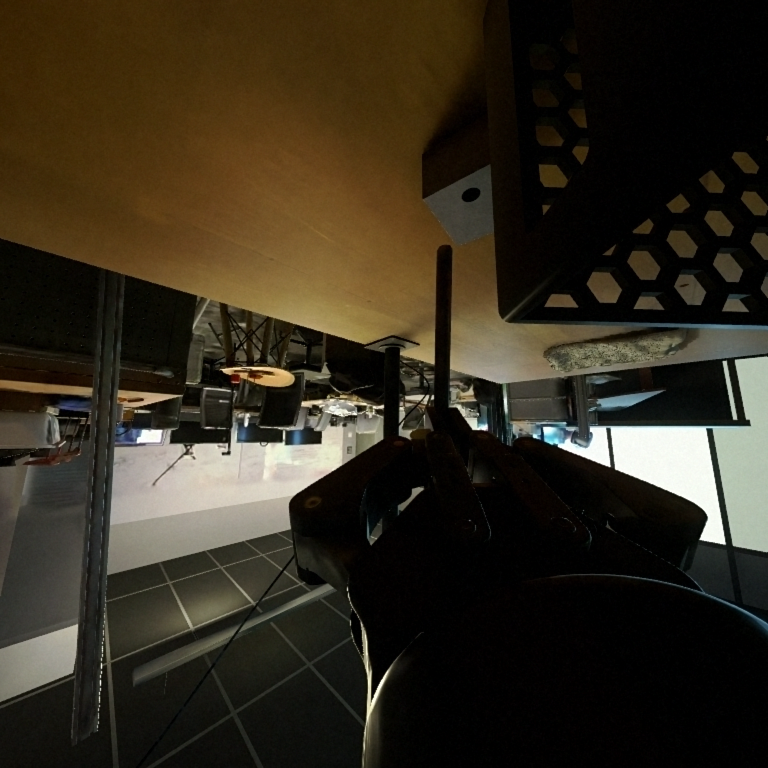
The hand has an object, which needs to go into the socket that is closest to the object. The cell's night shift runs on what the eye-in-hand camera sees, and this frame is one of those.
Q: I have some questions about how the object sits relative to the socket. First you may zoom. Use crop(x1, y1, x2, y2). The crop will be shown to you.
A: crop(370, 170, 550, 350)
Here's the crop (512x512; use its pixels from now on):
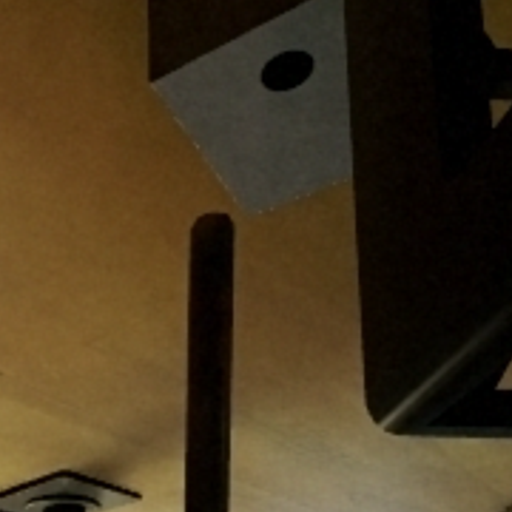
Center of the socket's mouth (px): (287, 71)
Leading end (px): (212, 219)
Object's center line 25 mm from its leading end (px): (210, 341)
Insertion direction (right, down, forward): [0.02, -0.99, 0.16]
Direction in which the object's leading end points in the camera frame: [0.01, -1.00, -0.04]
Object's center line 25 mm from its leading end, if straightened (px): (215, 331)
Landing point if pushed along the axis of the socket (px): (209, 80)

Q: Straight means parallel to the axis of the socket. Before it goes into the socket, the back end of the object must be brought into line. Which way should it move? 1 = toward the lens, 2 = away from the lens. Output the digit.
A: 1

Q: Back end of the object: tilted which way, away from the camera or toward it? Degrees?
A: Away from the camera, 11°

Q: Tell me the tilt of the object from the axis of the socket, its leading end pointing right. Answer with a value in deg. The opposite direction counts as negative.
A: 3
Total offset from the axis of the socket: 16 mm
